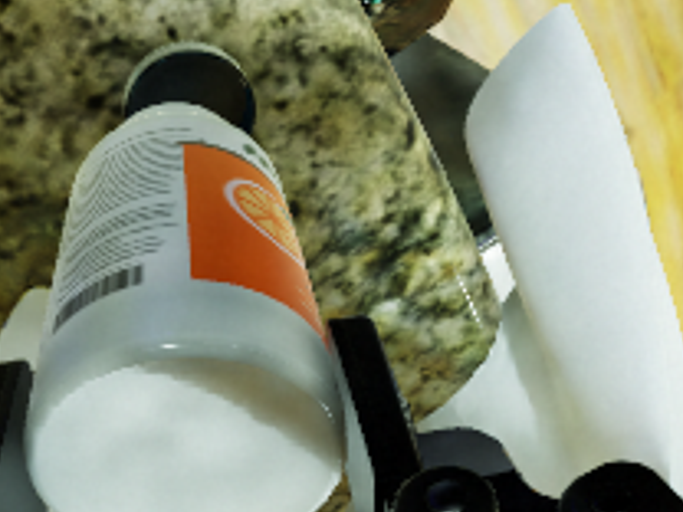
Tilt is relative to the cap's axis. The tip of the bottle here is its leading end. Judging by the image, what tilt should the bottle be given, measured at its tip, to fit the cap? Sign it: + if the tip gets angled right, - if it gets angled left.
-4°

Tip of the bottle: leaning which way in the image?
Right

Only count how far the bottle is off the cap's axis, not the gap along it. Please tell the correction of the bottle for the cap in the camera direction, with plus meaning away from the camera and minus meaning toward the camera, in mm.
-2.2 mm

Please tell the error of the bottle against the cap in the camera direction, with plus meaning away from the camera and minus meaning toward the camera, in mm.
+2.2 mm

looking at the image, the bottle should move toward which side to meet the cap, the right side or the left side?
the right side

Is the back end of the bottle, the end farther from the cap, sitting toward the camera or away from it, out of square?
Away from it

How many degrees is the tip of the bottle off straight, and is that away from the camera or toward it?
2°, toward the camera

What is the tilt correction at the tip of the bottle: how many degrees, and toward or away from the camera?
2° away from the camera
